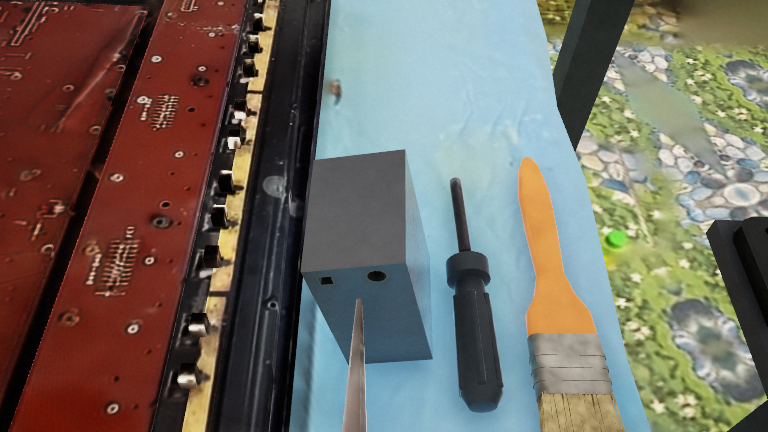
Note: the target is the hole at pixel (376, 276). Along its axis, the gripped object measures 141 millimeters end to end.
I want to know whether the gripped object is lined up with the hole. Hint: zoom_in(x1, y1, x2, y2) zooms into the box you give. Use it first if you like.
zoom_in(260, 220, 460, 420)
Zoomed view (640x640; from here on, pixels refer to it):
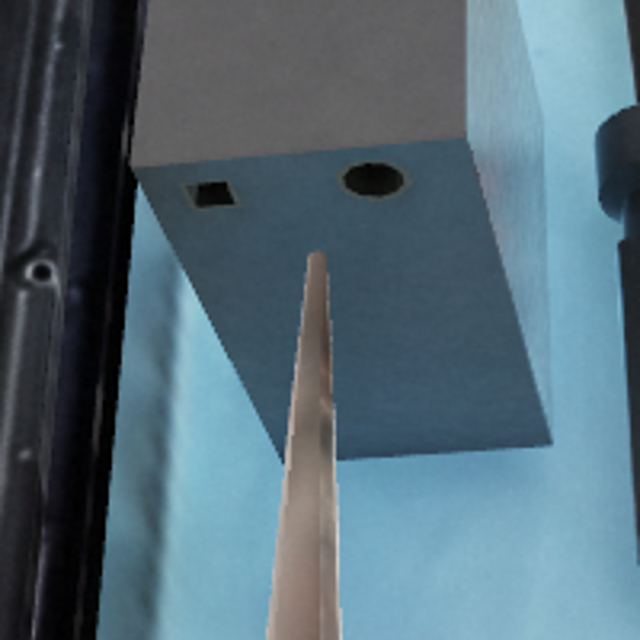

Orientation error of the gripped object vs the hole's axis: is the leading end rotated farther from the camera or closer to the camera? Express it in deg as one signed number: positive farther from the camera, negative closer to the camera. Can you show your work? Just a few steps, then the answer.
Leading end at [318, 257]
30 mm back along its center line: [309, 484]
If it were straight, that would be at [305, 518]
The difference has a component of 27.4 px closer to the camera
At about 4.38 px/mm, that's 27.4 / 4.38 = 6.3 mm
Its back end leans asin(6.3 / 30) = 12° that way, so its leading end points farther from the camera
Final answer: 12

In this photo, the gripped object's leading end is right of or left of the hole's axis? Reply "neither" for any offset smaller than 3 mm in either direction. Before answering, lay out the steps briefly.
Leading end at [318, 257], hole at [373, 180]
Gap along the axis ≈ 12.5 mm
Pushed straight in, it lands at [322, 160]
Its miss has a component of 51.5 px left
Scale that way ≈ 8.89 px/mm
Offset = 51.5 / 8.89 = 5.8 mm
Final answer: left

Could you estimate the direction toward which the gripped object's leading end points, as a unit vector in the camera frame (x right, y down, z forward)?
[0.00, -0.63, 0.77]

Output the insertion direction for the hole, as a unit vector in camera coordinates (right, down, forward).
[0.02, -0.78, 0.62]

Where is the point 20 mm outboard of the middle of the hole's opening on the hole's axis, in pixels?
[368, 336]
